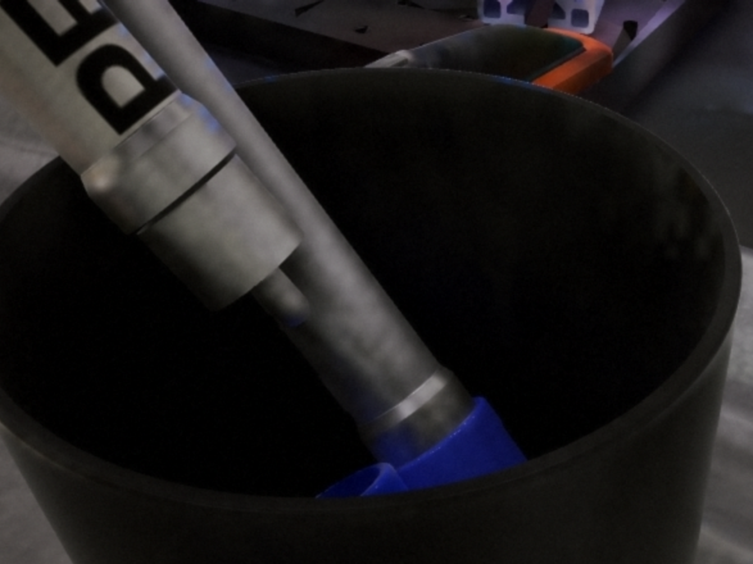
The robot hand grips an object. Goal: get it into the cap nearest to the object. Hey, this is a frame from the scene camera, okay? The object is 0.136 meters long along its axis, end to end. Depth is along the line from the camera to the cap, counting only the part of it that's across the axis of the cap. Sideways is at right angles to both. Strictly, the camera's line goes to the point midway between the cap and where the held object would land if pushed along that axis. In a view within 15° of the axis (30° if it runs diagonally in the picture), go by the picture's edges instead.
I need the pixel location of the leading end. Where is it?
(303, 322)
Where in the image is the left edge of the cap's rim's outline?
(277, 538)
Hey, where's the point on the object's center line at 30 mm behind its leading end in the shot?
(99, 100)
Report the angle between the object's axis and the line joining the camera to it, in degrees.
79 degrees
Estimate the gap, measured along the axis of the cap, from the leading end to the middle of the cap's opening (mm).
20.3 mm
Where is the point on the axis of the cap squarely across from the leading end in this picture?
(228, 367)
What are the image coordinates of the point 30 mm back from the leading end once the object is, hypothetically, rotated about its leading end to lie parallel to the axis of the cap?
(135, 82)
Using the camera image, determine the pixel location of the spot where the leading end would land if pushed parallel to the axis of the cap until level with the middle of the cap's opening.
(403, 463)
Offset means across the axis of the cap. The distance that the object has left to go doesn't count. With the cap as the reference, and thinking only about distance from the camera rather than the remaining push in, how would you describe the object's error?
Closer to the camera than the target
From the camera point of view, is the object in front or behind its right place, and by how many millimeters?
In front, 5.3 mm
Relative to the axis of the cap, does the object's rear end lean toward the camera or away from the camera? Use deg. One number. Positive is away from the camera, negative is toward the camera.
-8
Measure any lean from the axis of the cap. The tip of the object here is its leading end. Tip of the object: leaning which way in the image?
Right
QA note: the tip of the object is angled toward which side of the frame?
Right
